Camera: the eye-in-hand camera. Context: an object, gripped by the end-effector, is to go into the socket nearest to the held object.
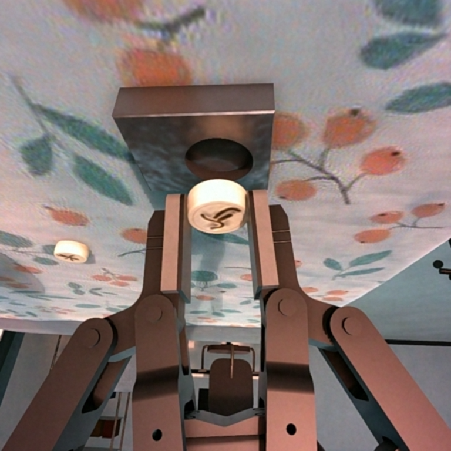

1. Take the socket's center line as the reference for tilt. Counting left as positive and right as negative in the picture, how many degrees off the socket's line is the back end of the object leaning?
-4°
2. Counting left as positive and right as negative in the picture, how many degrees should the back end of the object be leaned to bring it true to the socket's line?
4°
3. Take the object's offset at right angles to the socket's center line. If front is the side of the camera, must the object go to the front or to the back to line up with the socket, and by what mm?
To the front, 7.3 mm.
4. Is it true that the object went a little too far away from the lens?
Yes
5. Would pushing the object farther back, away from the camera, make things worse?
Yes
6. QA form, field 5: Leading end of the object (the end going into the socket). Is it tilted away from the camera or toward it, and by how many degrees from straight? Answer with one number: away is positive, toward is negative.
5°
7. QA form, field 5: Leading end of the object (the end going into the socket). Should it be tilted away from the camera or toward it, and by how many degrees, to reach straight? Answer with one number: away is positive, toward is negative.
-5°
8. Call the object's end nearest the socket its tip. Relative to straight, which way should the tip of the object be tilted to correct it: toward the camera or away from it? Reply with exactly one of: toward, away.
toward
